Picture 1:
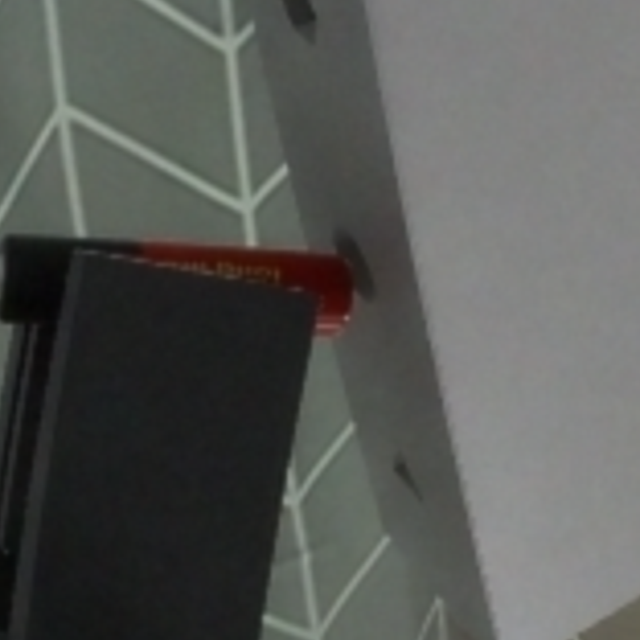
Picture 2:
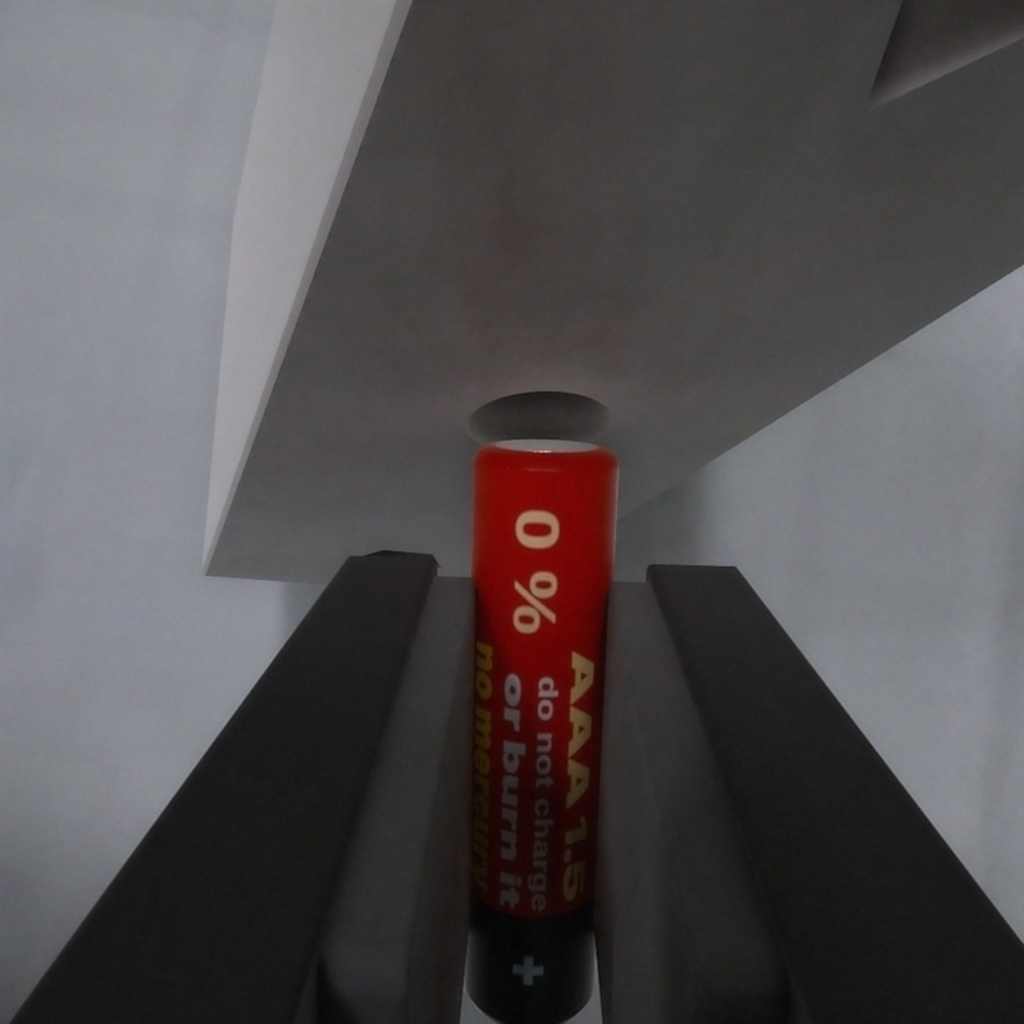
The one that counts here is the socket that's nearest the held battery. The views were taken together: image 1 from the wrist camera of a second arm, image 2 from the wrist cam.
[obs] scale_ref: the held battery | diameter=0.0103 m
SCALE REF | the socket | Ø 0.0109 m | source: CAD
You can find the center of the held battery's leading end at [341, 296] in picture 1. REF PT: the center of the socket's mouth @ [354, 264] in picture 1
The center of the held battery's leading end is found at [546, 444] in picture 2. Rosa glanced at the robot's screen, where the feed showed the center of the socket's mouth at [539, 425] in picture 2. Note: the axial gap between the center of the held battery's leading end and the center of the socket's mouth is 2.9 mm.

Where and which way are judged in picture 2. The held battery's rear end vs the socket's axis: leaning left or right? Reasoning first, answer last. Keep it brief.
Leading end at [546, 444]
30 mm back along its center line: [533, 834]
If it were straight, that would be at [571, 912]
The difference has a component of 37.2 px left
At about 14.79 px/mm, that's 37.2 / 14.79 = 2.5 mm
Its rear end leans asin(2.5 / 30) = 5° that way, so its leading end points right
=> left
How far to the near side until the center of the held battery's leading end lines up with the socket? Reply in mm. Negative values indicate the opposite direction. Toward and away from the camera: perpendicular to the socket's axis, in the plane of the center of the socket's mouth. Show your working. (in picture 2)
Picture 2: leading end at [546, 444], socket at [539, 425]
Picture 1: leading end at [341, 296], socket at [354, 264]
Let g be the gap along the axis, d the offset away from picture 2's camera, and s the offset to the right in picture 2
s ≈ 0.4 mm
In picture 2 it looks 1.4 mm out along the axis: 0.9 g + 0.43 d = 1.4
In picture 1 it looks 2.8 mm across the axis (down is positive): -0.98 d - 0.21 s = 2.8
Solving: g = 3.0 mm, d = -2.9 mm
=> -2.9
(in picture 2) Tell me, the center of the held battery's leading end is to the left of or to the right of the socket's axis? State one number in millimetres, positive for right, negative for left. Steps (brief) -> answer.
Leading end at [546, 444], socket at [539, 425]
Gap along the axis ≈ 2.9 mm
Pushed straight in, it lands at [544, 407]
Its miss has a component of 6.1 px right
Scale that way ≈ 13.68 px/mm
Offset = 6.1 / 13.68 = 0.4 mm
=> 0.4
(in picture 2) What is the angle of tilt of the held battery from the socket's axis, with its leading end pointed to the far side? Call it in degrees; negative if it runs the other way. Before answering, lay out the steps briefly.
If it were straight, the held battery would be seen about 66° from end-on
It's seen about 96° from end-on
Its rear end leans 96 - 66 = 30° to the far side, so its leading end points to the near side
=> -30
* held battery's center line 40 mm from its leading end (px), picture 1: [27, 278]
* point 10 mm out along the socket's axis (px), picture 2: [545, 553]
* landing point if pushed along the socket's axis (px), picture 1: [361, 285]
